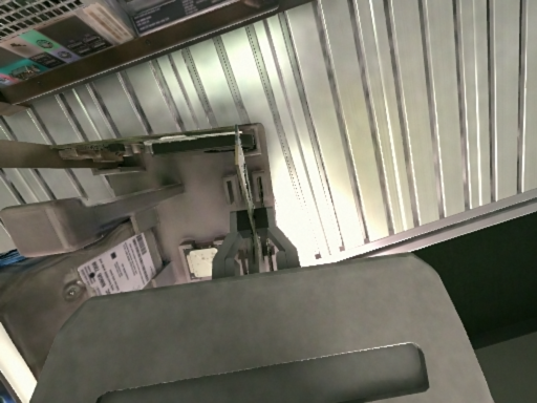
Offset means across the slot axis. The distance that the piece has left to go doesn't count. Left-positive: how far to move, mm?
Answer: 8.8 mm
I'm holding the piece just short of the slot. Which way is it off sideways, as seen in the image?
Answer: Right.
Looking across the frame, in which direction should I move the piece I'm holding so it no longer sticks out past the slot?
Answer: To the left.
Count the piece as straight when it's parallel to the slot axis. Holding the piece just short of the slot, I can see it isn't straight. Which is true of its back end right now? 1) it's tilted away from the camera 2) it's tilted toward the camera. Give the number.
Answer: 2
